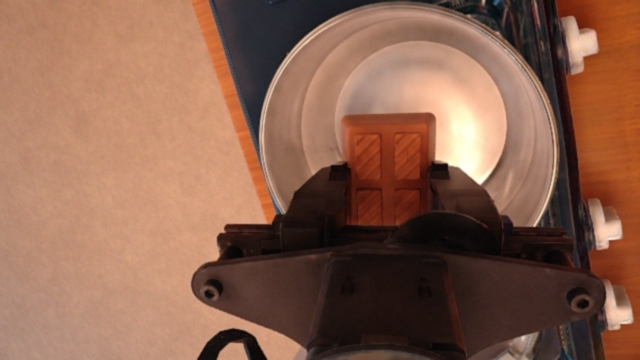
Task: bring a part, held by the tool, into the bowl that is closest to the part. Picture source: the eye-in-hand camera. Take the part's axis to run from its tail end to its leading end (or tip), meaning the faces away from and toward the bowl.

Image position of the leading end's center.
(388, 199)
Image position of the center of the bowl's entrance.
(392, 160)
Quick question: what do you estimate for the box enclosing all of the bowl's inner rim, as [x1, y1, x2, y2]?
[265, 10, 549, 283]
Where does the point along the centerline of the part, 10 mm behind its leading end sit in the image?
(388, 208)
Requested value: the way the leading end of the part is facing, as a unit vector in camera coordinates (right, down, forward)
[0.14, -0.31, 0.94]
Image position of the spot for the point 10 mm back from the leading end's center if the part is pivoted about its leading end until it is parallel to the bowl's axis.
(382, 209)
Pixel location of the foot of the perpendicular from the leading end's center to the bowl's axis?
(388, 166)
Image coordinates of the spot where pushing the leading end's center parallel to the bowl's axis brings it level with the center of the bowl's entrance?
(392, 192)
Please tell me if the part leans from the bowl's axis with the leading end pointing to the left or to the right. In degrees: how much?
Left, 13.0°
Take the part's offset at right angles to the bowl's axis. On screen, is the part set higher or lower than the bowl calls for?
lower
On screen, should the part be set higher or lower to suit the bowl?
higher
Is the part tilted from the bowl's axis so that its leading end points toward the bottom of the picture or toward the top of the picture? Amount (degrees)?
Down, 3.9°
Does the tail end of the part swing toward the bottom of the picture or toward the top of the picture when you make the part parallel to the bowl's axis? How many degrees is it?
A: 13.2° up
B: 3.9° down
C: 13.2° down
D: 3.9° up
B
